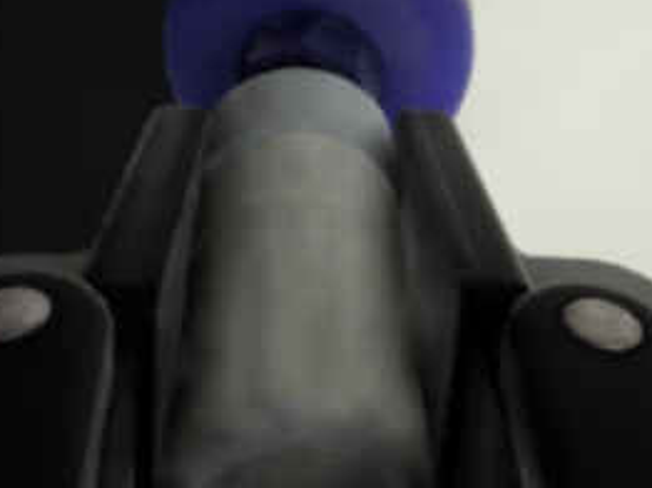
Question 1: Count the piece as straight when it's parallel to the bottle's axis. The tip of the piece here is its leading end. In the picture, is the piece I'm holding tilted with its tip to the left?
Yes
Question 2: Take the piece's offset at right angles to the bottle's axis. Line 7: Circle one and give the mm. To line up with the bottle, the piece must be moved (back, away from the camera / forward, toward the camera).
Forward, toward the camera, 3.5 mm
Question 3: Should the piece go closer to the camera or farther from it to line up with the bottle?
Closer
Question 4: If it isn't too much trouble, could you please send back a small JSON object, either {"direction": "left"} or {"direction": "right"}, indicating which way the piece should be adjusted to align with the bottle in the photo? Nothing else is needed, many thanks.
{"direction": "left"}
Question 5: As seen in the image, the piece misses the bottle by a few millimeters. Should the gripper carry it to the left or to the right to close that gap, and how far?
To the left, 1.3 mm
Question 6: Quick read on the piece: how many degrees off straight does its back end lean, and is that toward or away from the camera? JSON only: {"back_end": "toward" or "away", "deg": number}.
{"back_end": "toward", "deg": 3}
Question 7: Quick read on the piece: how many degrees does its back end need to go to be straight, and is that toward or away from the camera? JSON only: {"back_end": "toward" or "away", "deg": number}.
{"back_end": "away", "deg": 3}
